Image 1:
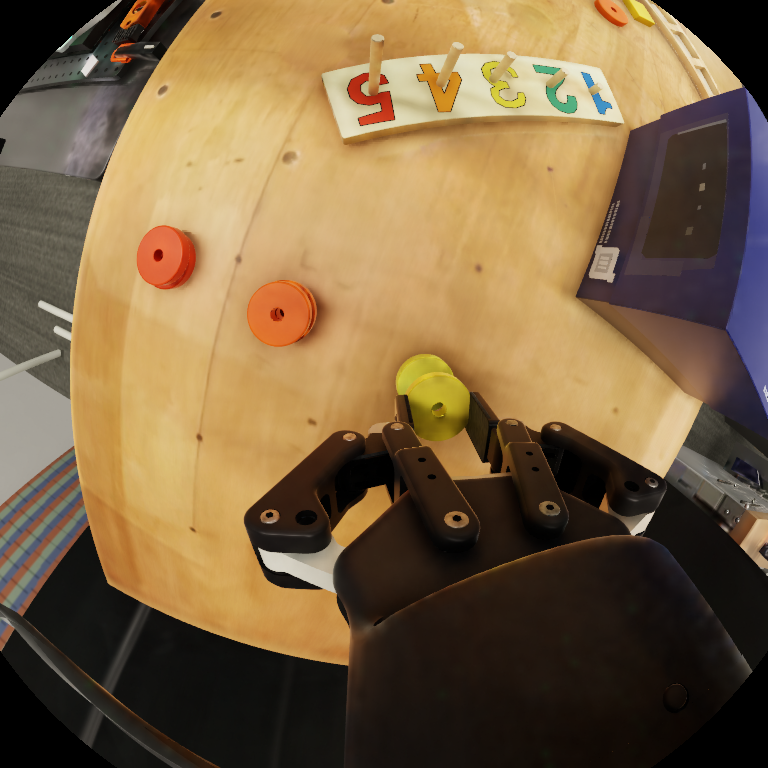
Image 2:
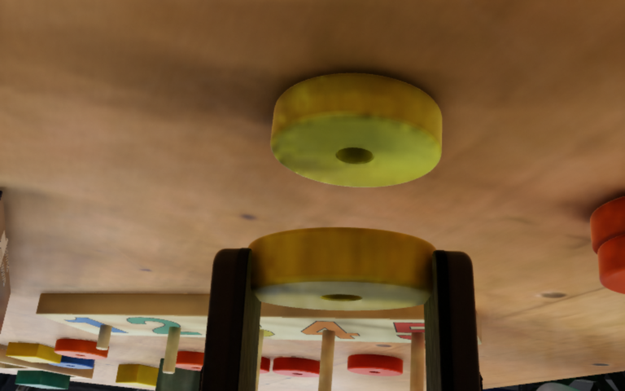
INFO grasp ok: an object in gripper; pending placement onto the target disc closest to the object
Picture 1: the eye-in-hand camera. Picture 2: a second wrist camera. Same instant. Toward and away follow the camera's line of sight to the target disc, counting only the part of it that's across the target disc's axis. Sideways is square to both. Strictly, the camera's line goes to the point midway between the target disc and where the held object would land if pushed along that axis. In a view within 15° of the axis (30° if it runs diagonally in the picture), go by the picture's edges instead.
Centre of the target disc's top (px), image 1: (426, 385)
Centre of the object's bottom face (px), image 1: (436, 404)
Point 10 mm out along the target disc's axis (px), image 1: (429, 391)
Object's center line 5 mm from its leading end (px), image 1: (437, 407)
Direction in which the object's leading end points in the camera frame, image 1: [-0.01, -0.24, 0.97]
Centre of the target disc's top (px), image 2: (354, 156)
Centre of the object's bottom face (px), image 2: (341, 249)
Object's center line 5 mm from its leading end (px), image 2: (341, 275)
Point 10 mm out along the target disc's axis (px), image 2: (351, 200)
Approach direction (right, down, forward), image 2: [0.08, -0.93, 0.37]
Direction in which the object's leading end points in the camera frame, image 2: [0.03, -0.95, 0.30]
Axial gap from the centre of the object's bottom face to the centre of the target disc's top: 21.7 mm
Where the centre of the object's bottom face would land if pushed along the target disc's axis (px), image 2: (348, 148)
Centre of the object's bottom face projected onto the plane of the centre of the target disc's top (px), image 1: (428, 391)

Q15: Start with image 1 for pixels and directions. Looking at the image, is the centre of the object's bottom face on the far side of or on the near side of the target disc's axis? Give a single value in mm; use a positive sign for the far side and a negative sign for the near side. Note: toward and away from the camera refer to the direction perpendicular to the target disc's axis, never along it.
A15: 3.6

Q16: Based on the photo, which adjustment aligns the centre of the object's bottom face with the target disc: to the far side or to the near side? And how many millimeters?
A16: Near side, 3.6 mm

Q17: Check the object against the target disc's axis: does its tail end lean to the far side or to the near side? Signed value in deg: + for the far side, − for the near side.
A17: -5

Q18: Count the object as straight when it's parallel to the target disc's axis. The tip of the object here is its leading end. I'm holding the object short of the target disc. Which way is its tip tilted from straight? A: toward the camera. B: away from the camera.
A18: B
